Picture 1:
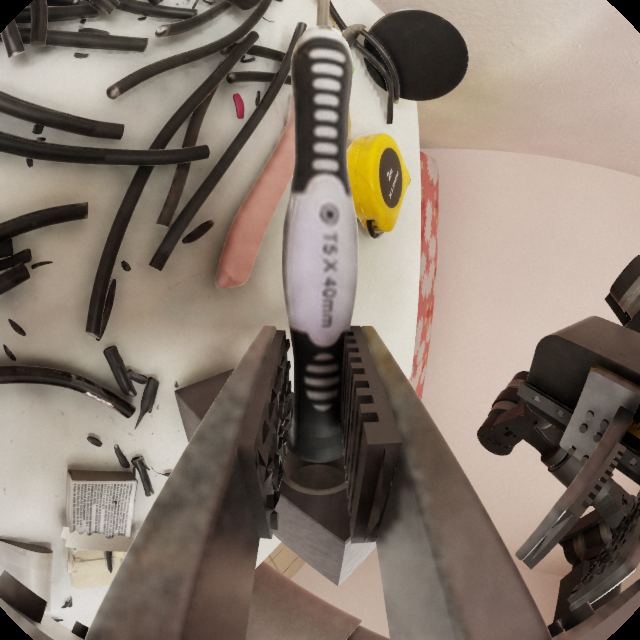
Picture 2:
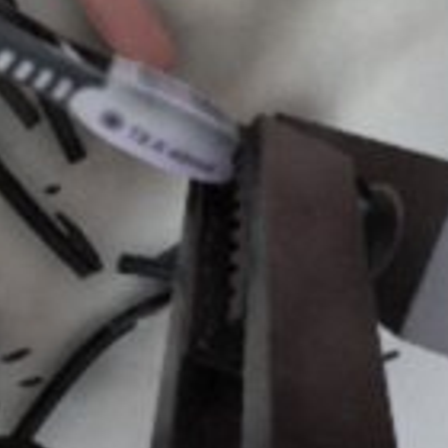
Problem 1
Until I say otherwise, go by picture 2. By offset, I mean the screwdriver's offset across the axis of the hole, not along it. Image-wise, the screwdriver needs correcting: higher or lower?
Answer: Lower
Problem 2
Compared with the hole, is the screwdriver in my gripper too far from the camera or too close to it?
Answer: It's too far from the camera.
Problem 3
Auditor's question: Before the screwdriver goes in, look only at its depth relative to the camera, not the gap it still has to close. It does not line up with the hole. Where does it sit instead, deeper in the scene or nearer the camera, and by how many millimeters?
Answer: Deeper in the scene, 1.7 mm
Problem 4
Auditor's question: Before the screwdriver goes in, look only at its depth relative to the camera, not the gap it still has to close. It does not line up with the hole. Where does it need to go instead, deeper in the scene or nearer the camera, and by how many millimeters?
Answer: Nearer the camera, 1.7 mm
